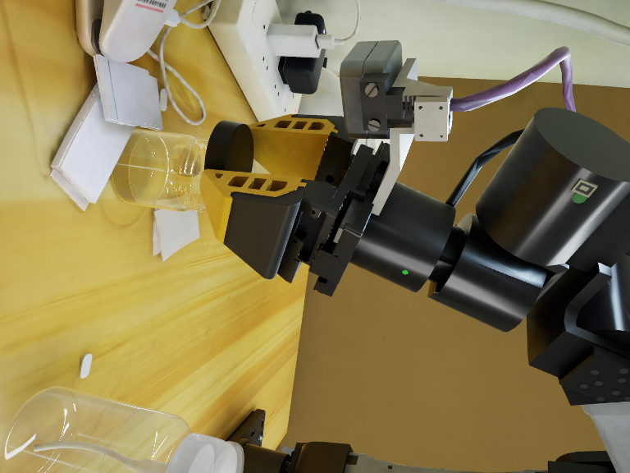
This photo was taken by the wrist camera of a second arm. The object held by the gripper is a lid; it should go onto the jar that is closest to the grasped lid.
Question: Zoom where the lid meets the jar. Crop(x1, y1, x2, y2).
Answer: crop(130, 60, 290, 220)
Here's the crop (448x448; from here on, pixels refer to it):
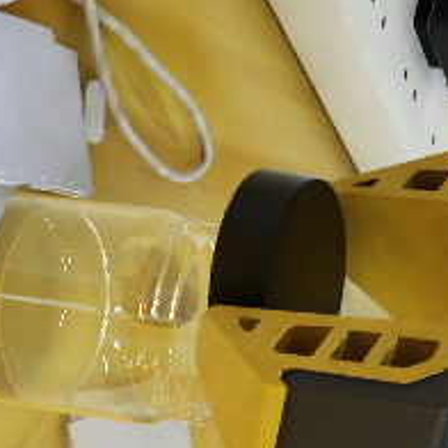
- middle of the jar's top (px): [216, 326]
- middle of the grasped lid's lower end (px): [251, 279]
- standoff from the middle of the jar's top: 7.6 mm
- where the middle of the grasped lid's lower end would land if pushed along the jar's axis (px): [220, 275]
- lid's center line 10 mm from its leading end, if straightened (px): [292, 284]

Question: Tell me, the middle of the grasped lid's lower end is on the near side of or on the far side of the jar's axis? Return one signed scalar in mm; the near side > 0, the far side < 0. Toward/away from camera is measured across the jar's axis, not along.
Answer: 1.0

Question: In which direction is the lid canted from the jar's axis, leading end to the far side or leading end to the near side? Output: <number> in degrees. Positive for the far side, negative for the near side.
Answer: -1

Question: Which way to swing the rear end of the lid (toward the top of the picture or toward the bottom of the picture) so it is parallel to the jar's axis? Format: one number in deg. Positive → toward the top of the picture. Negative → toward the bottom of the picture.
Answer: 3
